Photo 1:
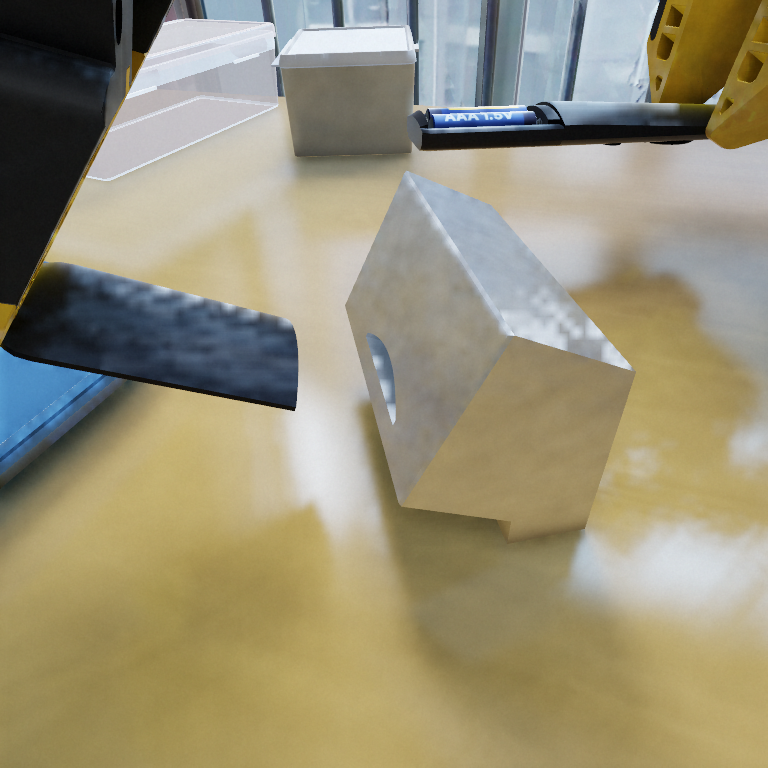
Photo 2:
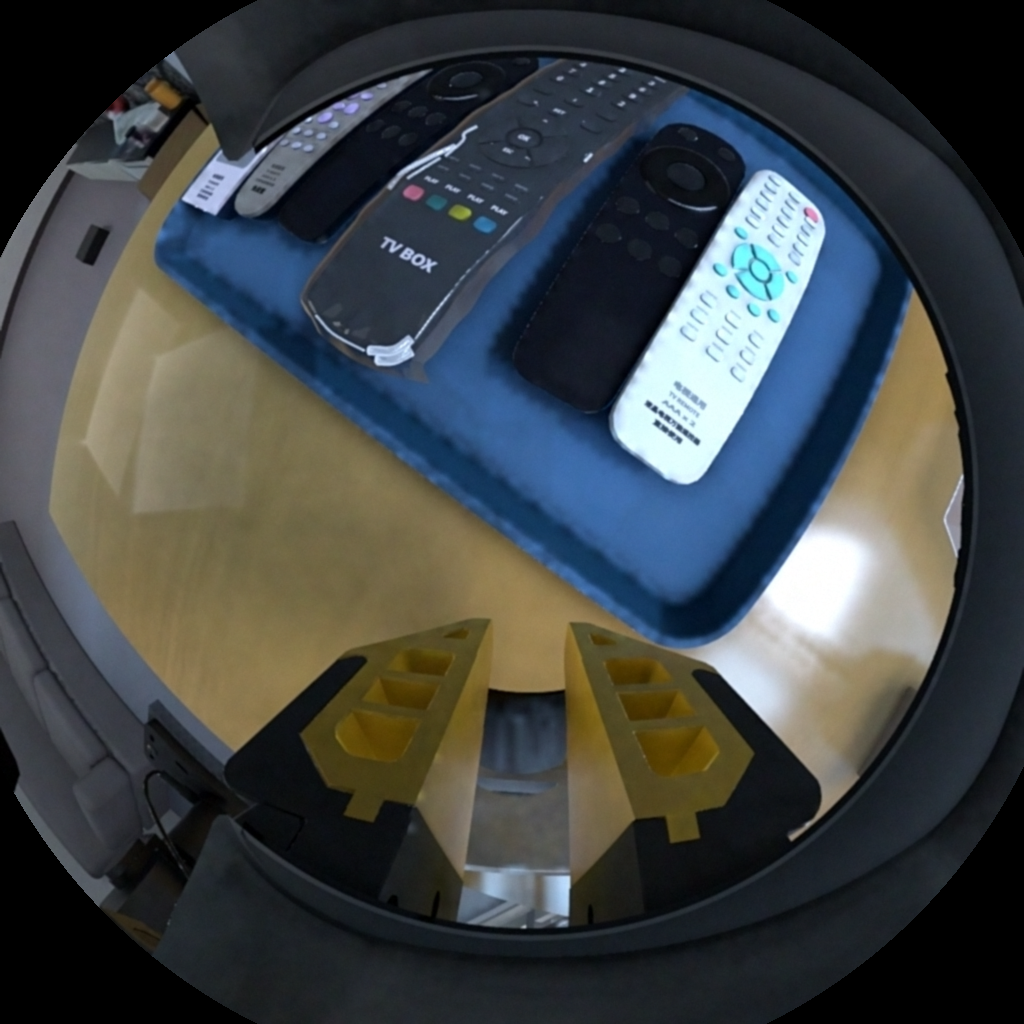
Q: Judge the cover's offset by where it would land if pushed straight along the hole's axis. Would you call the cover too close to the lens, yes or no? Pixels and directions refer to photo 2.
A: No
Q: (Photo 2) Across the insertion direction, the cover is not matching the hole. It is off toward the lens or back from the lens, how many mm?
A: Back from the lens, 2.1 mm.
